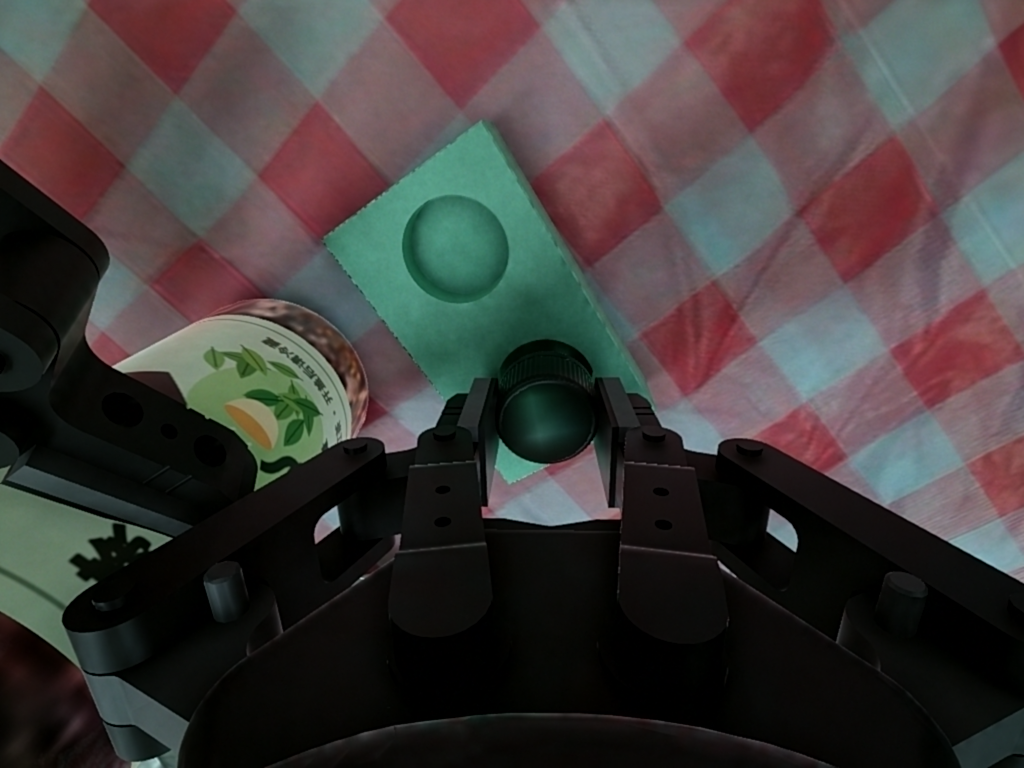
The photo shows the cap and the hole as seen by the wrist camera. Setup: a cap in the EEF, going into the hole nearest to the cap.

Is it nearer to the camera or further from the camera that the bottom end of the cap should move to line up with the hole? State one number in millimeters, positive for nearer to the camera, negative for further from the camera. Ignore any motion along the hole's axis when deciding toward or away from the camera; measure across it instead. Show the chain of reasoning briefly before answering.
Leading end at (546, 394), hole at (545, 385)
Gap along the axis ≈ 3.6 mm
Pushed straight in, it lands at (546, 389)
Its miss has a component of 4.8 px further from the camera
Scale that way ≈ 2.86 px/mm
Offset = 4.8 / 2.86 = 1.7 mm
Answer: 1.7
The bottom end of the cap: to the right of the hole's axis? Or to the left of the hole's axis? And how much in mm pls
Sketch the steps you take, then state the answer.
Leading end at (546, 394), hole at (545, 385)
Gap along the axis ≈ 3.6 mm
Pushed straight in, it lands at (546, 389)
Its miss has a component of 1.0 px to the right
Scale that way ≈ 3.19 px/mm
Offset = 1.0 / 3.19 = 0.3 mm
Answer: 0.3 mm right
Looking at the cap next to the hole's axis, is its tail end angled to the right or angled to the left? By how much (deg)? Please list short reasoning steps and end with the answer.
Leading end at (546, 394)
10 mm back along its center line: (546, 410)
If it were straight, that would be at (545, 410)
The difference has a component of 0.8 px to the right
At about 3.43 px/mm, that's 0.8 / 3.43 = 0.2 mm
Its tail end leans asin(0.2 / 10) = 1° that way, so its leading end points to the left
Answer: 1° right
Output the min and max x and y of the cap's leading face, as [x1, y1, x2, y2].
[498, 350, 594, 435]
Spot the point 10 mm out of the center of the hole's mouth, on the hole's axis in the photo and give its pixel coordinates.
(545, 399)
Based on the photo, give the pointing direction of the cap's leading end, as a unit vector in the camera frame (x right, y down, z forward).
[0.05, -0.45, 0.89]
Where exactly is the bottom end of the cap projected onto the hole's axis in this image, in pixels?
(545, 390)
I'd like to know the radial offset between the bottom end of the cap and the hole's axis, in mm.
1.7
